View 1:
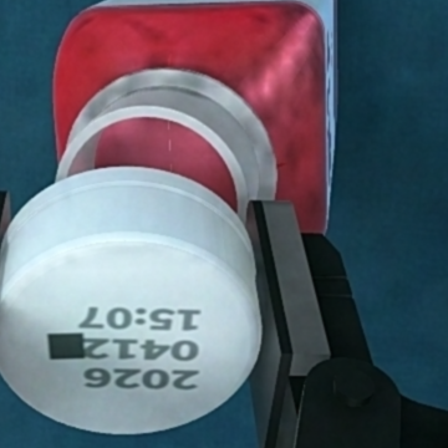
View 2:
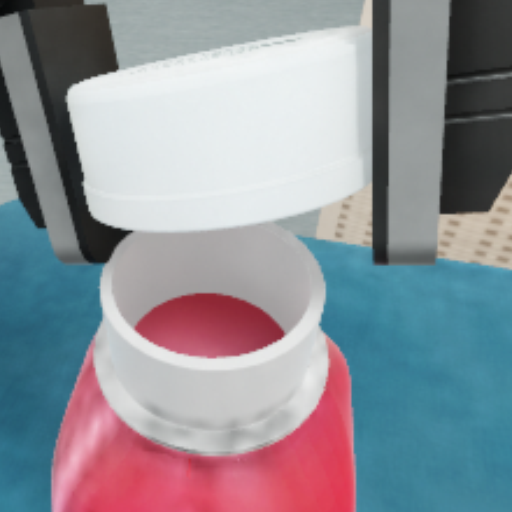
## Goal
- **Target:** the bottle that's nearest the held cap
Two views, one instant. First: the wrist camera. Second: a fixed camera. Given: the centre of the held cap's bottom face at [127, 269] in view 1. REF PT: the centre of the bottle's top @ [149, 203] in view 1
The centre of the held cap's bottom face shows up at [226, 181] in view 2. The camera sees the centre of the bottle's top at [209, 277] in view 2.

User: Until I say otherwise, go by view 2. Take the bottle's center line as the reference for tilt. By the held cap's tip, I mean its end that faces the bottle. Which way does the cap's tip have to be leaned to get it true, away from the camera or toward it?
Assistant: Away
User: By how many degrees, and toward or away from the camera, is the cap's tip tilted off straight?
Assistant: 20 degrees, toward the camera.
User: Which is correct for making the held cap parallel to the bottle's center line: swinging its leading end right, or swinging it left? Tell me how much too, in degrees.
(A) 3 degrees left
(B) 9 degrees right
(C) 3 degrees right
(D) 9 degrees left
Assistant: D
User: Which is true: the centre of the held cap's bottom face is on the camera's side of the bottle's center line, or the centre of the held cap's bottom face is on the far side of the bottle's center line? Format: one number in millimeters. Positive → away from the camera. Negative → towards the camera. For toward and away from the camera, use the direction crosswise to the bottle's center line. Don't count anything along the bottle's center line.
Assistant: +6.7
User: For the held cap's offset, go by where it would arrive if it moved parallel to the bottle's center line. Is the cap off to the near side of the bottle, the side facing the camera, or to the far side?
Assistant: far
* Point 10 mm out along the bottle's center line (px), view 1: [136, 222]
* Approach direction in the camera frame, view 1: [0.18, -0.25, 0.95]
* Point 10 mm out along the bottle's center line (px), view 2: [210, 227]
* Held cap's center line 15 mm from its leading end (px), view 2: [213, 71]
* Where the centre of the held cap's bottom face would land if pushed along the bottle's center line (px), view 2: [223, 248]
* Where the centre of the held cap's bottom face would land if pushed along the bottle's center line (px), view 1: [144, 240]
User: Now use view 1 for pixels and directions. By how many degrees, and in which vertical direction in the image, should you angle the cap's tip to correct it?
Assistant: 18° down
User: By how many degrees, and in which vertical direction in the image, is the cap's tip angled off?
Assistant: 18° up
